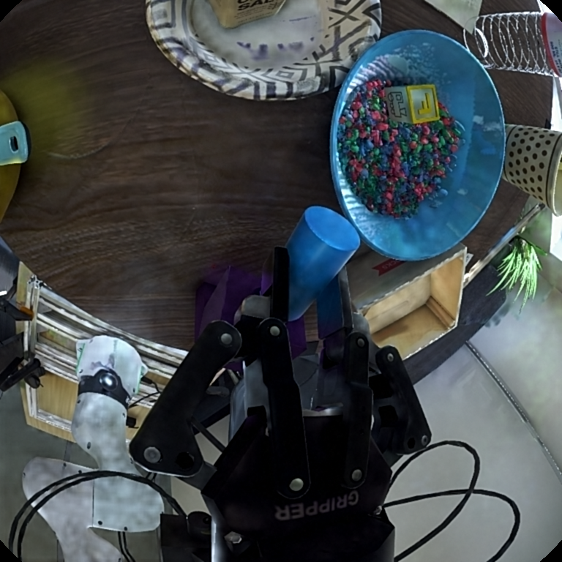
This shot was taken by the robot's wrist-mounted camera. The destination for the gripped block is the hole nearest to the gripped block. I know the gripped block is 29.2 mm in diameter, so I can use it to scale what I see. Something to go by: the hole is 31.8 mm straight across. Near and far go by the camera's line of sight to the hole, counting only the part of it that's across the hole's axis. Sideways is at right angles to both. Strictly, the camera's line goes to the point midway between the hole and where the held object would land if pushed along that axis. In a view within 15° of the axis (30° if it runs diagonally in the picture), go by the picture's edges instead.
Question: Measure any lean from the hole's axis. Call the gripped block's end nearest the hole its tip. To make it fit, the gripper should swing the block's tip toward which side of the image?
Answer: Left

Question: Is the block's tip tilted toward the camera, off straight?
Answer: No.

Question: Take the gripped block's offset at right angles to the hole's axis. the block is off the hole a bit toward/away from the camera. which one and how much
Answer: toward, 6.4 mm

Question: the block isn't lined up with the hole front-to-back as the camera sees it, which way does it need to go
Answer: back, away from the camera
